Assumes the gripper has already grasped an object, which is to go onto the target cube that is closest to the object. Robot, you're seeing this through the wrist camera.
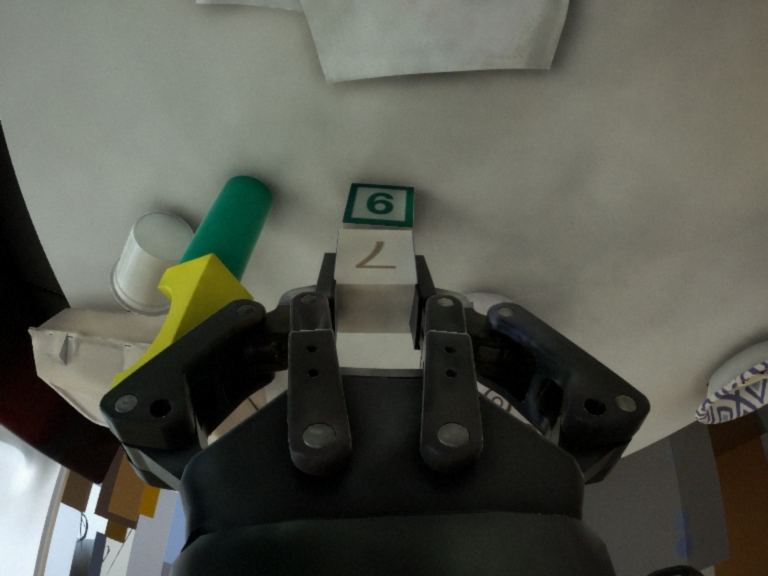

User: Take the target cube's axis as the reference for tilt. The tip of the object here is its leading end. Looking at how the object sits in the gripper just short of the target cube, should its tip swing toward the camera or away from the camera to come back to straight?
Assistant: Its tip should swing 2° toward the camera.

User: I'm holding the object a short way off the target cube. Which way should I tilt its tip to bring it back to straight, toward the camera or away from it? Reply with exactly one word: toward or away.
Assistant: toward

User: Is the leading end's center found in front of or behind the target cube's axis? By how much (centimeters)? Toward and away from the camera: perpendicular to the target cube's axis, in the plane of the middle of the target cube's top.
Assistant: In front, 0.2 cm

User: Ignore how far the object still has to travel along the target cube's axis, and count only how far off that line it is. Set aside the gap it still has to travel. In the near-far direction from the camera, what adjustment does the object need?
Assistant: Move it farther from the camera.

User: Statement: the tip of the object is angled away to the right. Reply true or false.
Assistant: false

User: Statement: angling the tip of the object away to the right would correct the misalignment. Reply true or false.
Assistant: true
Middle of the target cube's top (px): (376, 250)
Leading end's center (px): (374, 255)
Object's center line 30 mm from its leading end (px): (374, 310)
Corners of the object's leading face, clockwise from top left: (338, 228), (413, 229), (407, 280), (341, 279)
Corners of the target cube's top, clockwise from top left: (341, 222), (413, 227), (408, 276), (344, 271)
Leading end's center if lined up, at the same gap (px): (375, 259)
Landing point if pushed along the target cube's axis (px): (376, 246)
